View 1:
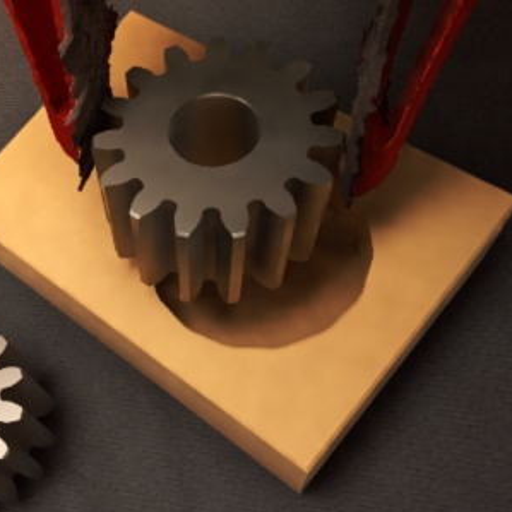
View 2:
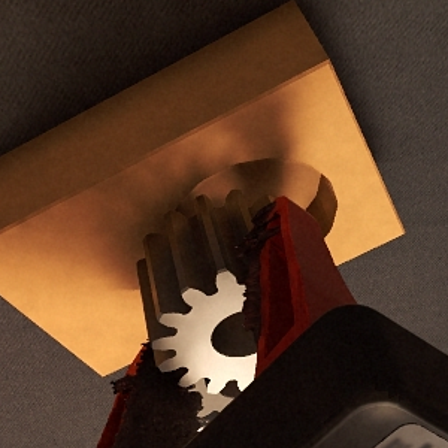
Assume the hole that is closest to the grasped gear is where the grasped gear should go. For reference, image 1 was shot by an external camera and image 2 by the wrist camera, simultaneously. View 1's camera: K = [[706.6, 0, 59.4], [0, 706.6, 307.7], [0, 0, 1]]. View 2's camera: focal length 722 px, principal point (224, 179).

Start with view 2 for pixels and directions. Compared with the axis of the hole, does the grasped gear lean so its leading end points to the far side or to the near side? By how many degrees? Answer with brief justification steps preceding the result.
Leading end at (221, 256)
20 mm back along its center line: (239, 315)
If it were straight, that would be at (240, 320)
The difference has a component of 4.4 px to the near side
At about 2.57 px/mm, that's 4.4 / 2.57 = 1.7 mm
Its rear end leans asin(1.7 / 20) = 5° that way, so its leading end points to the far side
=> far side, 5 degrees
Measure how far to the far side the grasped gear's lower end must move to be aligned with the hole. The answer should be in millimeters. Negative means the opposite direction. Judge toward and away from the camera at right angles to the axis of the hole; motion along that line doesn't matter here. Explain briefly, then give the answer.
View 2: leading end at (221, 256), hole at (254, 225)
View 1: leading end at (211, 210), hole at (255, 246)
Let g be the gap along the axis, d the offset away from view 2's camera, and s the offset to the right in view 2
s ≈ -10.2 mm
In view 2 it looks 4.5 mm out along the axis: 0.74 g + 0.67 d + 0.03 s = 4.5
In view 1 it looks 7.5 mm out along the axis: 0.45 g - 0.59 d - 0.68 s = 7.5
Solving: g = 4.4 mm, d = 2.4 mm
=> -2.4
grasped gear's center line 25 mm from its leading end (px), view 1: (214, 131)
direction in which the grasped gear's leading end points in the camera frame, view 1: [0.18, 0.42, 0.89]
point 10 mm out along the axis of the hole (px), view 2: (264, 254)
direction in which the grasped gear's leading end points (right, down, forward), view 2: [-0.21, -0.59, 0.78]
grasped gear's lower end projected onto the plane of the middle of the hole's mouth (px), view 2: (217, 243)
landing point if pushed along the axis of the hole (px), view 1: (213, 220)
